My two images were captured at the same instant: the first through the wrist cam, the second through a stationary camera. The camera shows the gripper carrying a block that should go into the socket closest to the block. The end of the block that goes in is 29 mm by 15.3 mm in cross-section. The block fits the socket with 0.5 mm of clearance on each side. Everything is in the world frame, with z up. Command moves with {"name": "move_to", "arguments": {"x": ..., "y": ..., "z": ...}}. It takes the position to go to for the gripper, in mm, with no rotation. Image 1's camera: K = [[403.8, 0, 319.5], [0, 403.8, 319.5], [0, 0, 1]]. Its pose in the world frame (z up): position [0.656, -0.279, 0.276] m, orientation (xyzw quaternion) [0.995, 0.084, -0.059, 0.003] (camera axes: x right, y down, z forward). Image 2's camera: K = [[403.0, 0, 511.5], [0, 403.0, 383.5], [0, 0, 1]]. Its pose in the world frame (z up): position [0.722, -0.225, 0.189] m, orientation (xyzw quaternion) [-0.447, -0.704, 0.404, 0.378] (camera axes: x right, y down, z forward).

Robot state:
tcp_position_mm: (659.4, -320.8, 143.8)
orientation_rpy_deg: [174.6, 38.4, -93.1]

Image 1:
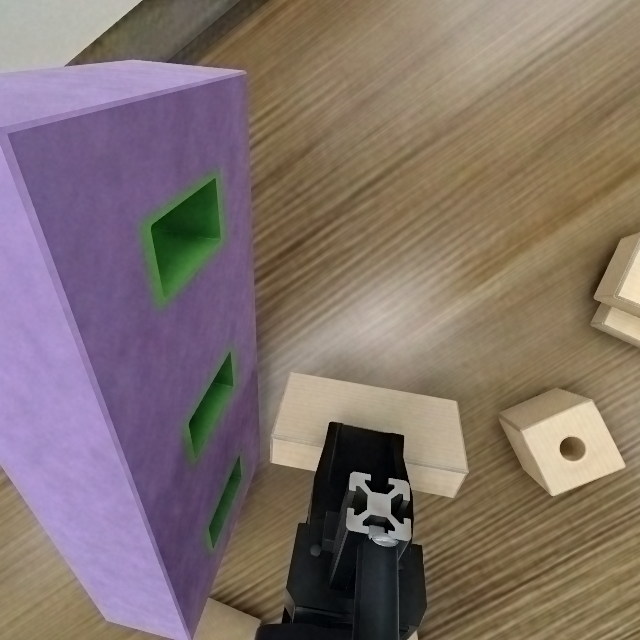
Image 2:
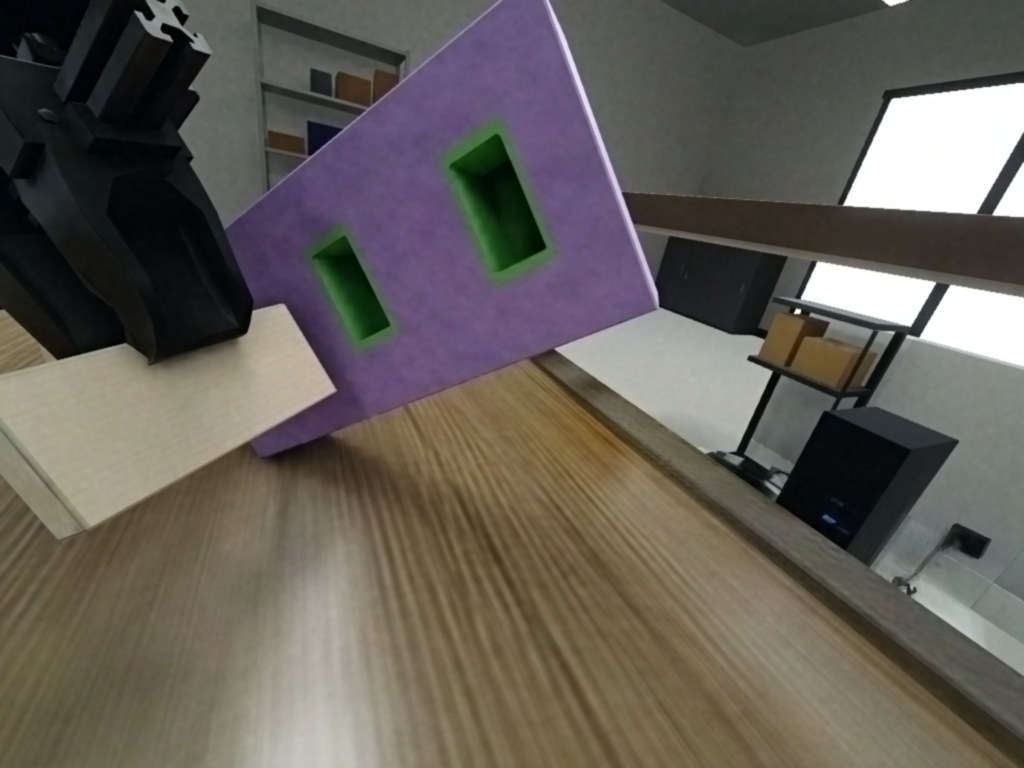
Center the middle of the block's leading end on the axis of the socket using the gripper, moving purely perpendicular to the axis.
{"name": "move_to", "arguments": {"x": 659.4, "y": -315.9, "z": 162.3}}

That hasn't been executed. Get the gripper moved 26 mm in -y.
{"name": "move_to", "arguments": {"x": 659.4, "y": -346.8, "z": 143.8}}
